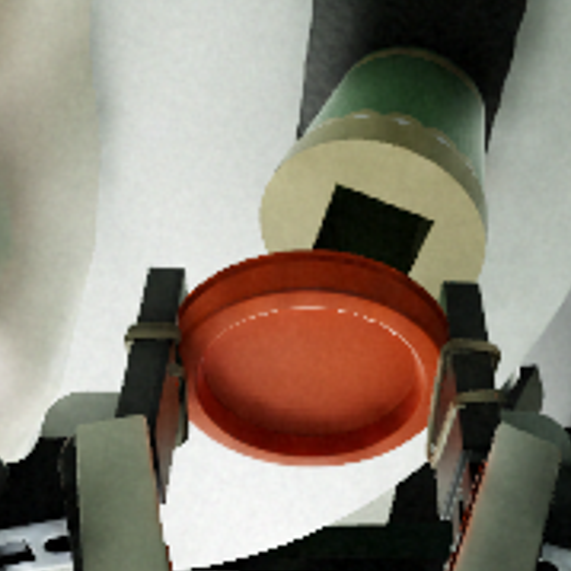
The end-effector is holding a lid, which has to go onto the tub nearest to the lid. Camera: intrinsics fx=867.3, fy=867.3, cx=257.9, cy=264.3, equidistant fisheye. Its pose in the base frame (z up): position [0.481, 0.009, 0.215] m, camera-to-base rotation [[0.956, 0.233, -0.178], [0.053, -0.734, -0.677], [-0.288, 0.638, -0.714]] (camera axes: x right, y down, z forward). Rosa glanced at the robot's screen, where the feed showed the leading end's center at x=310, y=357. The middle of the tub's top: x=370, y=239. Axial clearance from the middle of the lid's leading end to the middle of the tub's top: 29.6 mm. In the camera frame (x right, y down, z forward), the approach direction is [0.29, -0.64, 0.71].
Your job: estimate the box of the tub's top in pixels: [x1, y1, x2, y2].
[258, 140, 486, 324]
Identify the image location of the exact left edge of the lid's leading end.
x=167, y=335
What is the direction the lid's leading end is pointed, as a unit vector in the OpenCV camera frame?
[0.06, -0.67, 0.74]
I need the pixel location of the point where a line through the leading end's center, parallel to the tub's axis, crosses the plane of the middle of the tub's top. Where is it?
x=345, y=254
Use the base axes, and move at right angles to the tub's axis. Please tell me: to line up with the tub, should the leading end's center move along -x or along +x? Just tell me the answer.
+x
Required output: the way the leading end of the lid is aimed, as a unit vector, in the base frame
[-0.23, -0.01, -0.97]
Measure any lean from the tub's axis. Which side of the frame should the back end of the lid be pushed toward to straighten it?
Left
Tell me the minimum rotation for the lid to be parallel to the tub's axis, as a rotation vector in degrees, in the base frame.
[1, -14, 0]
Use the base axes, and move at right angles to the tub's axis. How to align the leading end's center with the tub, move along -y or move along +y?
+y
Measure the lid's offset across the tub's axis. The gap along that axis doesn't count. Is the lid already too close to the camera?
No
